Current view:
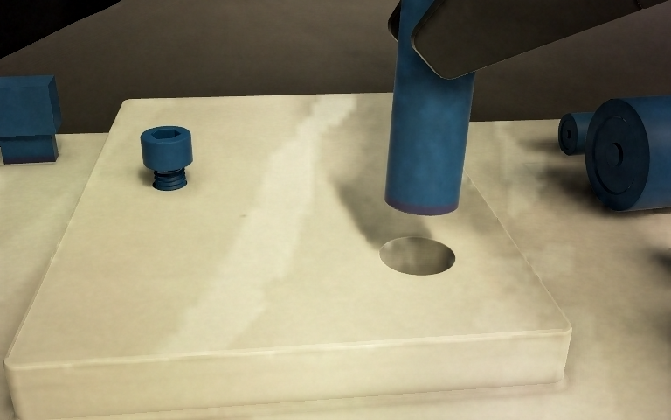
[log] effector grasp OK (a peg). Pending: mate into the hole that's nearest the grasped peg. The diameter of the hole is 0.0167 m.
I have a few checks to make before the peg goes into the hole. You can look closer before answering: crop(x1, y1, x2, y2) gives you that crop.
crop(290, 0, 610, 320)
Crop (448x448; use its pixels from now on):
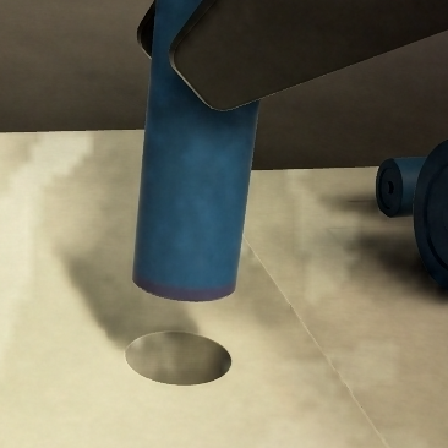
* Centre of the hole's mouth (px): (178, 356)
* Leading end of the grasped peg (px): (183, 284)
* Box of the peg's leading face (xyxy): [131, 267, 235, 303]
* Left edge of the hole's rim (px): (125, 352)
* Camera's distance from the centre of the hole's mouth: 16.2 cm
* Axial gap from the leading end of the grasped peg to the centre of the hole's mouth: 13.1 mm
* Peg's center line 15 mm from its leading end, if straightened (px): (189, 193)
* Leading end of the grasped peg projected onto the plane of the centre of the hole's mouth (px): (177, 357)
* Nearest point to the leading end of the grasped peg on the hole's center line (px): (183, 283)
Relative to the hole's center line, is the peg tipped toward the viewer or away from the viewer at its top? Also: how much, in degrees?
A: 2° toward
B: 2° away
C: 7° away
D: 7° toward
C
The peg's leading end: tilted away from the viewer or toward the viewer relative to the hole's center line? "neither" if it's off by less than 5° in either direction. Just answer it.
Toward
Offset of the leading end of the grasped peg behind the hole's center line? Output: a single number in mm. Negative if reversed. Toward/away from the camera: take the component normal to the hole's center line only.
-0.4
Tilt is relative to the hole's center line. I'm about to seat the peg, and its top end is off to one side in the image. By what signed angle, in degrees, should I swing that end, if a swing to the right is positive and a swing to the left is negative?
-2°
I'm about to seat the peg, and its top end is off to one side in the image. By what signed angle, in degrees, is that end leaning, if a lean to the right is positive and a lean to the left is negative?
2°
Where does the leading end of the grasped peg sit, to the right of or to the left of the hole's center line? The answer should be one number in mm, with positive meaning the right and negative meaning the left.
0.0
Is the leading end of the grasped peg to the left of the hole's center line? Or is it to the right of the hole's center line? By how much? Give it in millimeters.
0.0 mm
